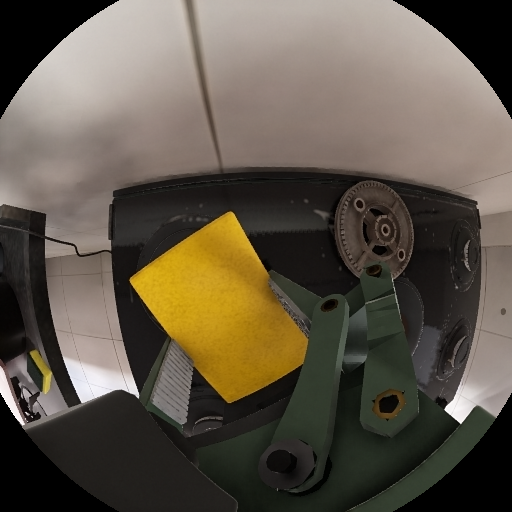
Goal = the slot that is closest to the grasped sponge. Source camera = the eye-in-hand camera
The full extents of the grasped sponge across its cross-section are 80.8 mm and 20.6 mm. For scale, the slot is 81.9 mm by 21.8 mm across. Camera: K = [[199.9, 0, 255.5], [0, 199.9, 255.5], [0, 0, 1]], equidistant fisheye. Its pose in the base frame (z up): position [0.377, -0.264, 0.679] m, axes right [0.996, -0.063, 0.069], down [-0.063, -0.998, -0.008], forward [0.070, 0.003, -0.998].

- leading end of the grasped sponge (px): [270, 375]
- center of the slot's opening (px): [299, 390]
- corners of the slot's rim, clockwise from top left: [255, 405], [335, 355], [347, 367], [257, 421]
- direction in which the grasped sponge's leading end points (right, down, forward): [0.52, 0.85, 0.12]
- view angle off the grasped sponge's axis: 53°
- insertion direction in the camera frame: [0.55, 0.84, 0.03]
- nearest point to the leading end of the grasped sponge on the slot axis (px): [284, 371]
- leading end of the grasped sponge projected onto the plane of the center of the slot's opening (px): [286, 393]

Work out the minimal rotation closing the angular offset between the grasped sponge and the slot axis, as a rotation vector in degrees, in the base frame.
[-4, -2, 1]

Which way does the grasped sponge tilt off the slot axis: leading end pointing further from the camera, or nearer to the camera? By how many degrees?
further, 5°

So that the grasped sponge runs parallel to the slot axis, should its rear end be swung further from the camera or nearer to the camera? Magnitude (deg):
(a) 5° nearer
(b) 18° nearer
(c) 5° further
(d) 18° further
c

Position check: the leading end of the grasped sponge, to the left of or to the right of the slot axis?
left

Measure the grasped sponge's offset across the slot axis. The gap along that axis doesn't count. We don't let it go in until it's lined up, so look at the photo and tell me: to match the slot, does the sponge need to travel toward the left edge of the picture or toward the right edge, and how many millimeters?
Toward the right edge, 9.9 mm

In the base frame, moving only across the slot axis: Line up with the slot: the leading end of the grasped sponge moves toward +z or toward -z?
+z

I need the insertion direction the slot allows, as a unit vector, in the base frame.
[0.49, -0.87, 0.00]

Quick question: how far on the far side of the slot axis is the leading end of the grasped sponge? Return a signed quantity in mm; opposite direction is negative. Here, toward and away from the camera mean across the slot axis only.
6.8

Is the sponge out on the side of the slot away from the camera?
Yes

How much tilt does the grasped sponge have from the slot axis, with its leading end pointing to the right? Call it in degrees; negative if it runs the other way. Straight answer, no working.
0

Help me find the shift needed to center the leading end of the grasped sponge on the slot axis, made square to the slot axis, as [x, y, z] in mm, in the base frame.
[9.6, 5.5, 4.7]

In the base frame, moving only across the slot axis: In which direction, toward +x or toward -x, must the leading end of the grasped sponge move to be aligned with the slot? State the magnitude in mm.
+x, 9.6 mm
